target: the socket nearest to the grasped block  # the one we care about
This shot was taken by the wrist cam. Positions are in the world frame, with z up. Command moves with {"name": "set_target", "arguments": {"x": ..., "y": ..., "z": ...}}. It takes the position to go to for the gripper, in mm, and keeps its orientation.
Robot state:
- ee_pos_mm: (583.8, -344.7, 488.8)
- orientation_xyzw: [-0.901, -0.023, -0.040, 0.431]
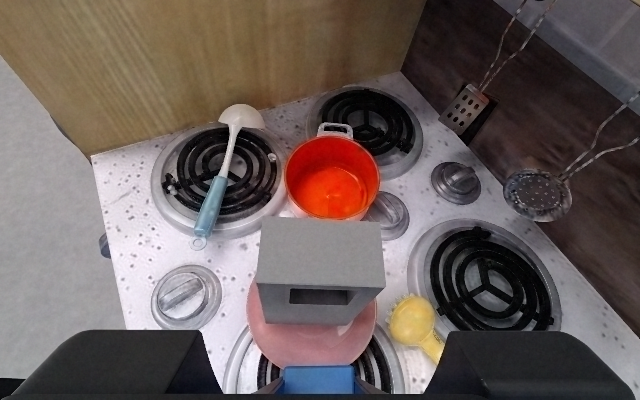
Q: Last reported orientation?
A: [-0.901, -0.023, -0.040, 0.431]
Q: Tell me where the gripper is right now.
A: (583.8, -344.7, 488.8)
